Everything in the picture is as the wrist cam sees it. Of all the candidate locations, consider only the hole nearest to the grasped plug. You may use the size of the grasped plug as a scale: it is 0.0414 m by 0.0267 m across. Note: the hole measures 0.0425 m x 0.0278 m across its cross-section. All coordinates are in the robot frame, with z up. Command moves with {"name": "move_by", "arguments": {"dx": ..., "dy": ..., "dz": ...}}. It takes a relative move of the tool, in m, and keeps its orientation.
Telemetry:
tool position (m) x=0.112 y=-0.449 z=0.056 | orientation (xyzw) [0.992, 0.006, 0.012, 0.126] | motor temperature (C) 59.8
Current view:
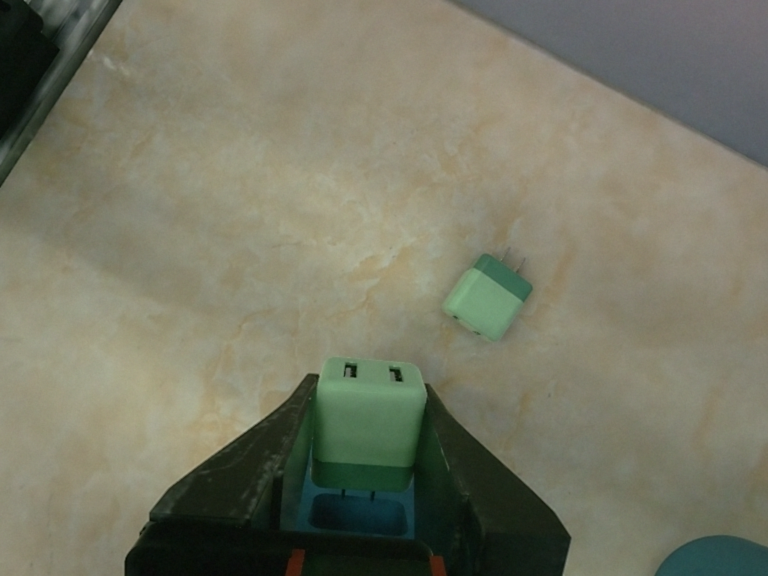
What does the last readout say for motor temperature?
59.8 C
